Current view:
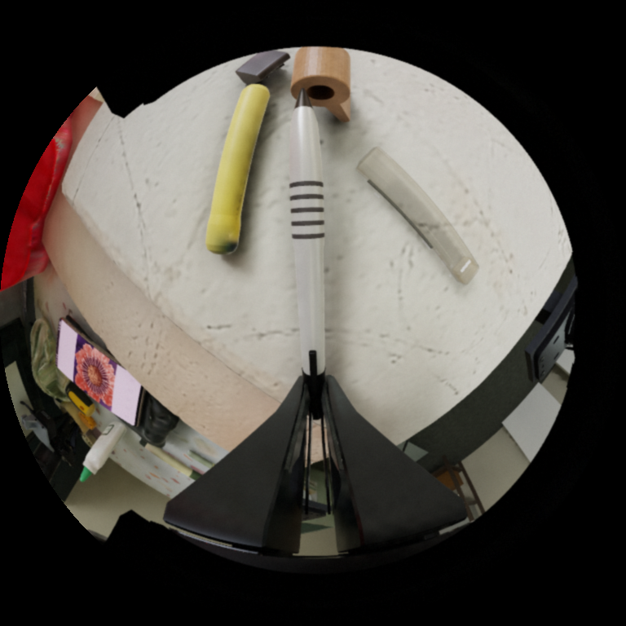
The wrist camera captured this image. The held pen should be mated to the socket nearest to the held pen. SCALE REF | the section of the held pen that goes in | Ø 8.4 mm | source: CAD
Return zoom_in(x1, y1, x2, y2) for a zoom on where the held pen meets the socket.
zoom_in(260, 40, 380, 160)
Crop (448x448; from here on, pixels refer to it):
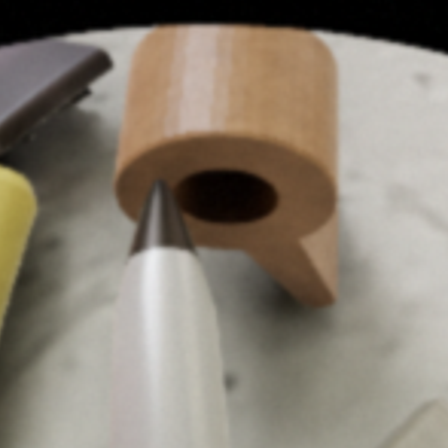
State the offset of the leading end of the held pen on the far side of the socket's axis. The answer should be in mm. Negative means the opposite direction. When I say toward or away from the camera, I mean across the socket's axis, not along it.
-4.6
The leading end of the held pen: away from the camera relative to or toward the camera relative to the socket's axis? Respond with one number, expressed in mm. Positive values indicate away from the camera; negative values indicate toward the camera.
-4.6
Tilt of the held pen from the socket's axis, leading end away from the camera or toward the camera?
Toward
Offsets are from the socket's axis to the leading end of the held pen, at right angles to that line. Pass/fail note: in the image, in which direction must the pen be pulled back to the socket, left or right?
Right
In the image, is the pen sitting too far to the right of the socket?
No
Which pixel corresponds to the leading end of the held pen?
(159, 179)
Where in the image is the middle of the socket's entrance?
(225, 197)
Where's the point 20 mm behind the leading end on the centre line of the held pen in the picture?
(166, 360)
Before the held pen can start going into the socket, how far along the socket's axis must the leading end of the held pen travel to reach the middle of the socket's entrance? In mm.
1.6 mm
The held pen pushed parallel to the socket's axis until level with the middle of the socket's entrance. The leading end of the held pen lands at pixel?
(161, 167)
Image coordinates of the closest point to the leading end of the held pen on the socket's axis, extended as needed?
(225, 209)
